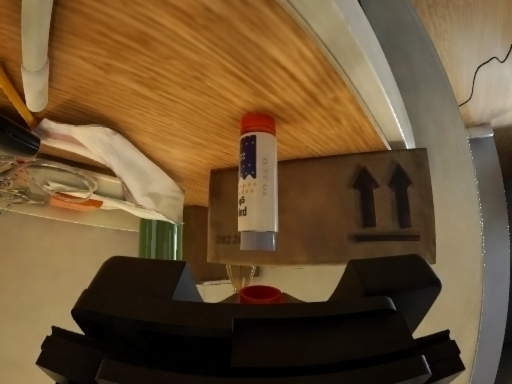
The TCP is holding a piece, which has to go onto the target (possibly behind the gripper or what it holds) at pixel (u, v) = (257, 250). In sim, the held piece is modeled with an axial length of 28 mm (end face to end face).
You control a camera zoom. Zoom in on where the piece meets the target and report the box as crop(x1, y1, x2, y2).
crop(220, 220, 320, 320)
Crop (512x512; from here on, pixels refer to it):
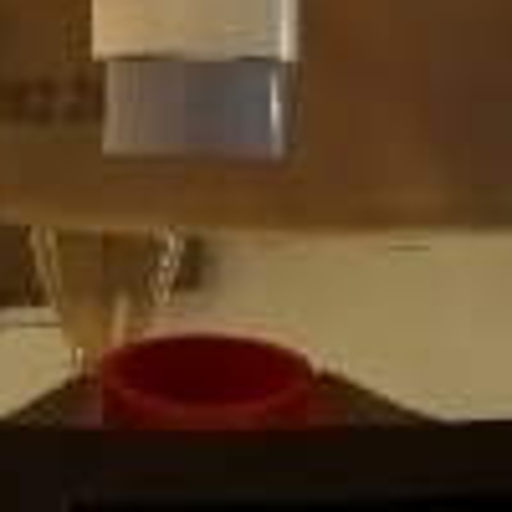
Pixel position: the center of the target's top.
[194, 155]
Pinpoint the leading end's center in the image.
[206, 369]
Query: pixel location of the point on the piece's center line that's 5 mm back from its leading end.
[205, 405]
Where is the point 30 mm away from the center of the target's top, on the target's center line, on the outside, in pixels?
[188, 395]
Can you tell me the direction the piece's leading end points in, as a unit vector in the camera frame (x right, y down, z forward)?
[0.02, -1.00, 0.02]
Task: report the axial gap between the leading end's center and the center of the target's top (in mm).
26.8 mm
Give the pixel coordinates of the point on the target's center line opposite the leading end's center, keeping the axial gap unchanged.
[189, 370]
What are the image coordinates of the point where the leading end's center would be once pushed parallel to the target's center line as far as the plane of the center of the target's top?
[211, 155]
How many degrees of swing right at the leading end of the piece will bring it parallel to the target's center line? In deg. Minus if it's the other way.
0
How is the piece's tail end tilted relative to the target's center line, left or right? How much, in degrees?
0°
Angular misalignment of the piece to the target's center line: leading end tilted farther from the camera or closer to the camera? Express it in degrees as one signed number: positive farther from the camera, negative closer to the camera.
-12
